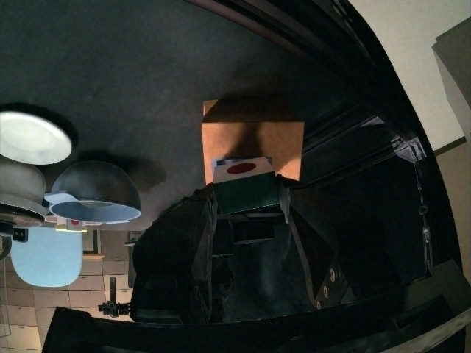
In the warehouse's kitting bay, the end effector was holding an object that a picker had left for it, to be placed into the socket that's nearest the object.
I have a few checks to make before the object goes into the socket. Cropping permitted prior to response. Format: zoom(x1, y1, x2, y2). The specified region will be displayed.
zoom(200, 110, 310, 220)
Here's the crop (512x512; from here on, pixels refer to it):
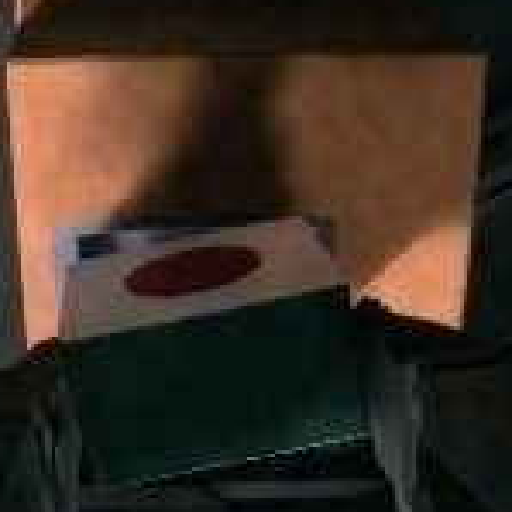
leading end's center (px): x=197, y=301
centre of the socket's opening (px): x=195, y=294
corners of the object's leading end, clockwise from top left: x=66, y=263, x=301, y=214, x=322, y=338, x=96, y=385
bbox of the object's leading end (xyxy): [66, 214, 322, 385]
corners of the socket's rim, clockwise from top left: x=72, y=232, x=315, y=224, x=310, y=352, x=79, y=360
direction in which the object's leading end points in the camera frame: [-0.04, -0.31, 0.95]
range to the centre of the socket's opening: 17.1 cm
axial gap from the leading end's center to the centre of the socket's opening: 3 mm
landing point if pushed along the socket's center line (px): x=195, y=293
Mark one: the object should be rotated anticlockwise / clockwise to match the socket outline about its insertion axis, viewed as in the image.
clockwise
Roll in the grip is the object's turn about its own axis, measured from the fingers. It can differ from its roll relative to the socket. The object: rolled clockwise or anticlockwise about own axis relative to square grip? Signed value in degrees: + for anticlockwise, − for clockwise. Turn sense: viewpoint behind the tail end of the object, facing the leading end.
+7
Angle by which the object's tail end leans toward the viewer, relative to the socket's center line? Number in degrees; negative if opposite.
+9
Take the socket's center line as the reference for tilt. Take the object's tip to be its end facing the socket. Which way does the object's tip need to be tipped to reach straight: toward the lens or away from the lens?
Toward the lens, by 9°.
